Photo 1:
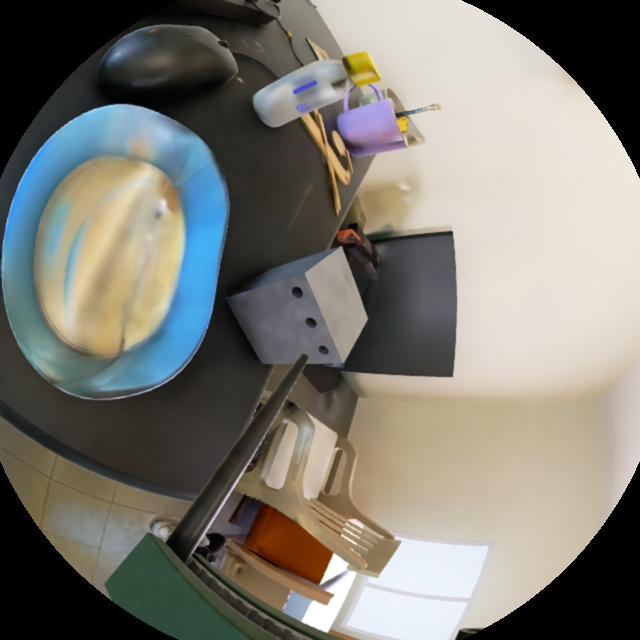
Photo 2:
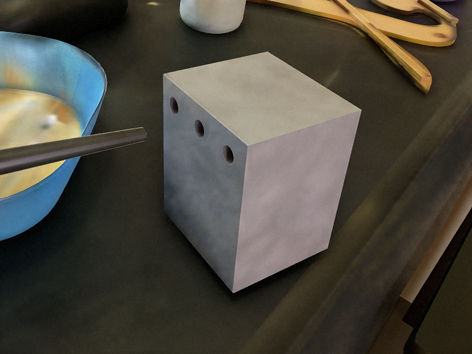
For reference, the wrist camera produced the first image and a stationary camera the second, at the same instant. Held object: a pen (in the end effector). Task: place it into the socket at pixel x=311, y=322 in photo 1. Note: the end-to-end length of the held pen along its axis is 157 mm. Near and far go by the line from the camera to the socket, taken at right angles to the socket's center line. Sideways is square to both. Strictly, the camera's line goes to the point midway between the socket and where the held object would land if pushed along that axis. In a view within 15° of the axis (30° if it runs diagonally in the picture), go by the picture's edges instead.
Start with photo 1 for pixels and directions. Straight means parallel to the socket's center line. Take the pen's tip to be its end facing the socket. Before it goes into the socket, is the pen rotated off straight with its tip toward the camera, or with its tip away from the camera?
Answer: It's rotated with its tip away from the camera.

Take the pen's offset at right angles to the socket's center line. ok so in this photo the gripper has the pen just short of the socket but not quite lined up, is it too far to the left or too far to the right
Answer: too far to the right

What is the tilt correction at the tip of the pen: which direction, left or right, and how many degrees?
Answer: Right, 3°
